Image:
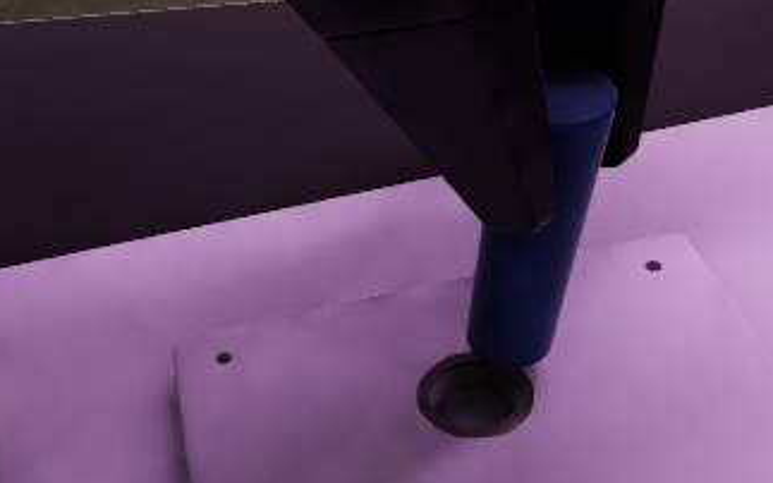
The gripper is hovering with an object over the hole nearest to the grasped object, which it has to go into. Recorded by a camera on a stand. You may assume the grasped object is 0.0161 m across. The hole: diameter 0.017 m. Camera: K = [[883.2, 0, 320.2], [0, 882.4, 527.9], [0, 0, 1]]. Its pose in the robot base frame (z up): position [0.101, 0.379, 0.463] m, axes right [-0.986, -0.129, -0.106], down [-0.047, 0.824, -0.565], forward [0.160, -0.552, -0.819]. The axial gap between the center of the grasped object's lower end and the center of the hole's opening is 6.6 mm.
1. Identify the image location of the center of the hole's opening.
(474, 393)
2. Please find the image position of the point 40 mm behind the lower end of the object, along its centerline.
(547, 150)
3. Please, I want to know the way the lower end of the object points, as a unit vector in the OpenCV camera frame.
[0.04, 0.51, 0.86]
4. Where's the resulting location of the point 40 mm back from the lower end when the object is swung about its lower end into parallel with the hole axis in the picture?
(527, 140)
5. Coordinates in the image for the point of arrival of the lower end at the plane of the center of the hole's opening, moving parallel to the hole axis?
(506, 362)
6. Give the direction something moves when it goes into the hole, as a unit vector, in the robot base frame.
[0.00, 0.00, -1.00]
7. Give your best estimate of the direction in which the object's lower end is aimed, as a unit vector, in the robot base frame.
[0.07, -0.06, -1.00]
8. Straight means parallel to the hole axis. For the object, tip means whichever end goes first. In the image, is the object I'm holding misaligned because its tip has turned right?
No
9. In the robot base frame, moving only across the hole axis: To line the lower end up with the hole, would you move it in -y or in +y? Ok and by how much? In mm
+y, 8 mm
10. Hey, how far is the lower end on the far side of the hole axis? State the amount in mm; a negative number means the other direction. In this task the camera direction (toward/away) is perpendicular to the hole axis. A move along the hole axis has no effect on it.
8
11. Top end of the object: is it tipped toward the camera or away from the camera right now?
toward
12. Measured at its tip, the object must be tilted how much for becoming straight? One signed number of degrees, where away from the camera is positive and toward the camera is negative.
-3°
